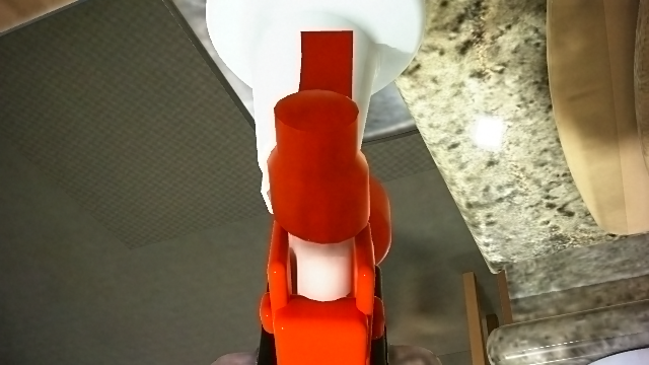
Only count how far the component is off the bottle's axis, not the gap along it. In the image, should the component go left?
Yes
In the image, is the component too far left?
No
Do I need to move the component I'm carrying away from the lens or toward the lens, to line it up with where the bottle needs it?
I need to move it away from the lens.
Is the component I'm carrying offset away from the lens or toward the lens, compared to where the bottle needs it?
It's offset toward the lens.
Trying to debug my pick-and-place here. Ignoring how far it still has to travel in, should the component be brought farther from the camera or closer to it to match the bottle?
Farther
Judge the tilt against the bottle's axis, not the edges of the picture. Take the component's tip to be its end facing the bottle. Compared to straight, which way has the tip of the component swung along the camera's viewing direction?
Away from the camera
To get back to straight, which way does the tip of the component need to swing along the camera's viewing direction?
Toward the camera
